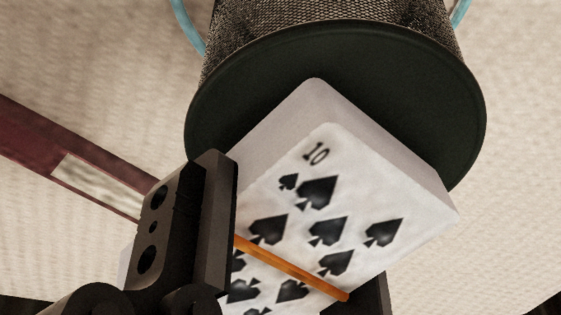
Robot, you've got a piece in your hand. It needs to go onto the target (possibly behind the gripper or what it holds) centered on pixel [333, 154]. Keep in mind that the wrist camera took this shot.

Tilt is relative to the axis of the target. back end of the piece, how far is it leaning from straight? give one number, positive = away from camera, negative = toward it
-6°
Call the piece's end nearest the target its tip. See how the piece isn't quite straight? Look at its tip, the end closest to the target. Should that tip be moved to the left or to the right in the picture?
Right
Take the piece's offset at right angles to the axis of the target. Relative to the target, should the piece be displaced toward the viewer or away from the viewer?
Toward the viewer
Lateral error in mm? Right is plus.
-17.7 mm
